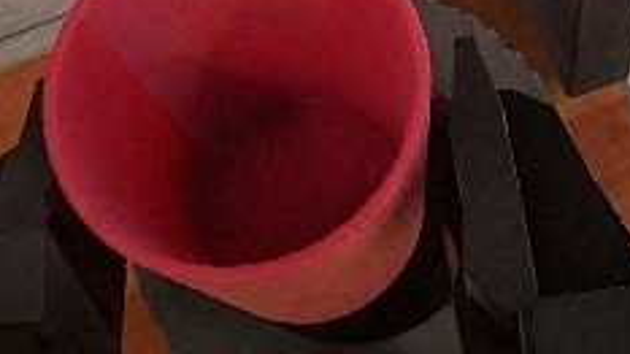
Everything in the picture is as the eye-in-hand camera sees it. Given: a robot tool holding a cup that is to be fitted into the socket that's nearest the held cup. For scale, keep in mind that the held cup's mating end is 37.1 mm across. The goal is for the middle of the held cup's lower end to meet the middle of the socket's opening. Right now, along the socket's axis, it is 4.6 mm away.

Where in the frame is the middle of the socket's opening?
(349, 197)

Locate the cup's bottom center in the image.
(306, 203)

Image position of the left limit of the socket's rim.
(211, 200)

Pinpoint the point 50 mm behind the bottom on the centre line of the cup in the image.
(241, 96)

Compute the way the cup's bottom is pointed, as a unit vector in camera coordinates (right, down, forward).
[0.11, 0.40, 0.91]

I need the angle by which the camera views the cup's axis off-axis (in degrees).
15.5°

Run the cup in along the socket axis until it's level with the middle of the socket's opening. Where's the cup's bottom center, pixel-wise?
(310, 208)

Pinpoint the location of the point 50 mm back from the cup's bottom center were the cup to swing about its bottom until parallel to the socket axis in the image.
(244, 120)

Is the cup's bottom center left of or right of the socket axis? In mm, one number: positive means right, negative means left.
-5.8

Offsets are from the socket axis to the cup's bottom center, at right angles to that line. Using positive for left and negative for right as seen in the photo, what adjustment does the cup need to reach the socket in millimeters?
-5.8 mm

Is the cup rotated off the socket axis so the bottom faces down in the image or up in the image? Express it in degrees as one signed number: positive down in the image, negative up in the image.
3.1

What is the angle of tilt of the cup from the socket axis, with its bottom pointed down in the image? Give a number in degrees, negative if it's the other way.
3.1

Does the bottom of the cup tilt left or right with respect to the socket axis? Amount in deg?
right, 0.5°

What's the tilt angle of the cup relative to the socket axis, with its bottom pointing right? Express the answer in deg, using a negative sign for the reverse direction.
0.5

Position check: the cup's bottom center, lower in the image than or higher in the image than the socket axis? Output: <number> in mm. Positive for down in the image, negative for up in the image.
1.5

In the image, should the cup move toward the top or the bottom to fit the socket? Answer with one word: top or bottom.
top
